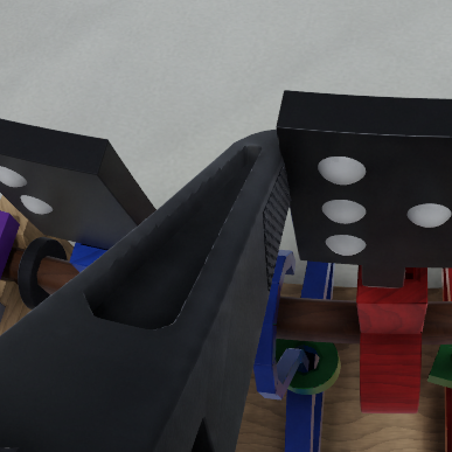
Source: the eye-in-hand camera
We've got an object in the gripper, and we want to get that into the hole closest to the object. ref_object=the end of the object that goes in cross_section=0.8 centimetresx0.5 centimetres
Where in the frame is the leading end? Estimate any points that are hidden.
(383, 281)
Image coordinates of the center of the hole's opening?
(392, 264)
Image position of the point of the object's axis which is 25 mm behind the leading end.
(385, 226)
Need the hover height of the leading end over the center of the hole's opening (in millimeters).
1.3
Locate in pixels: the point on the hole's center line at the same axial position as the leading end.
(392, 262)
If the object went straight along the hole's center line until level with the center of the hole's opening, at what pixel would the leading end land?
(383, 283)
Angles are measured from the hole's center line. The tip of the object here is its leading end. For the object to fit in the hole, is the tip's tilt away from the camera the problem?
No
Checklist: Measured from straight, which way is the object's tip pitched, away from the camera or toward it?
The tip is pitched 4° toward the camera.
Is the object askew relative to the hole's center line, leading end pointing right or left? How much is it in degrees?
1° left
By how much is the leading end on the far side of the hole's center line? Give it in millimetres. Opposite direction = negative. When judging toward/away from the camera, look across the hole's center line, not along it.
-4.4
